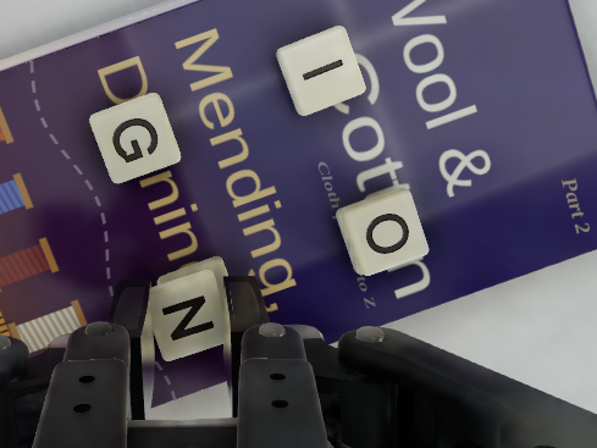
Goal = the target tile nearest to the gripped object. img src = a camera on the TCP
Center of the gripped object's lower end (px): [188, 312]
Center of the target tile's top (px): [200, 301]
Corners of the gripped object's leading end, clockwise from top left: [140, 290], [211, 267], [234, 334], [164, 357]
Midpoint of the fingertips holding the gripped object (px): [189, 317]
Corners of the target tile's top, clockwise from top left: [154, 282], [221, 257], [245, 321], [179, 345]
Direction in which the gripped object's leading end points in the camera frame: [-0.04, -0.14, 0.99]
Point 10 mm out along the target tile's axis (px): [200, 313]
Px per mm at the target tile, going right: 3.7
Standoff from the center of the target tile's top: 10.0 mm
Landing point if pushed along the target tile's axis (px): [188, 300]
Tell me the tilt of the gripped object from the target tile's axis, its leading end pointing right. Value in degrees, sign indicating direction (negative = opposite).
0.0
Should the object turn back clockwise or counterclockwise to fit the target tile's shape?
counterclockwise
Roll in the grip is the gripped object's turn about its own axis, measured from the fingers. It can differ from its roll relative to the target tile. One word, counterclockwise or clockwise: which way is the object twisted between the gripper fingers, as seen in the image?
counterclockwise
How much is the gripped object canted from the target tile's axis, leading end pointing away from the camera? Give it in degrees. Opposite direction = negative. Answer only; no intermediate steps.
-0.8
